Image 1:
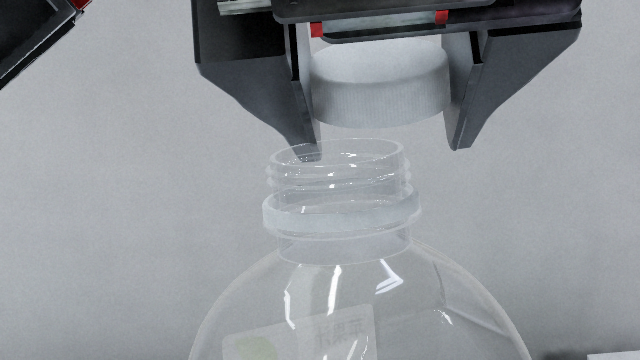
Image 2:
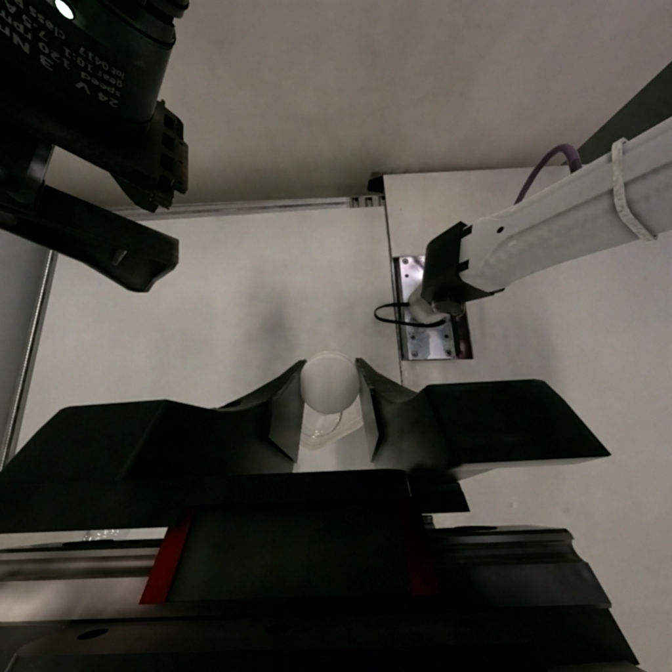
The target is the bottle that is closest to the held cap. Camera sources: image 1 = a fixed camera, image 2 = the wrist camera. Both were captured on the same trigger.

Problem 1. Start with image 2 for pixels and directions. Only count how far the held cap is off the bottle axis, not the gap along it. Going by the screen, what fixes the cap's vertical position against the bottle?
Bring it lower
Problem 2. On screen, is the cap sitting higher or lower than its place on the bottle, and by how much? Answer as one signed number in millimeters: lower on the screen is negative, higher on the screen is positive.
+23.1 mm
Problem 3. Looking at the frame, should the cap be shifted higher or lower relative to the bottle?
Lower
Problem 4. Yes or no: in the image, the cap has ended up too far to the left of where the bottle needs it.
No
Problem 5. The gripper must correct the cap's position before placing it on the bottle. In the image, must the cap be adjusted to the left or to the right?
To the left
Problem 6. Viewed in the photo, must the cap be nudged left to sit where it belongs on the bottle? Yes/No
Yes
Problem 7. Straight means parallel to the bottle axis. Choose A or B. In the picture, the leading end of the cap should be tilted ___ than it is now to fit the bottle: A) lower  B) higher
A
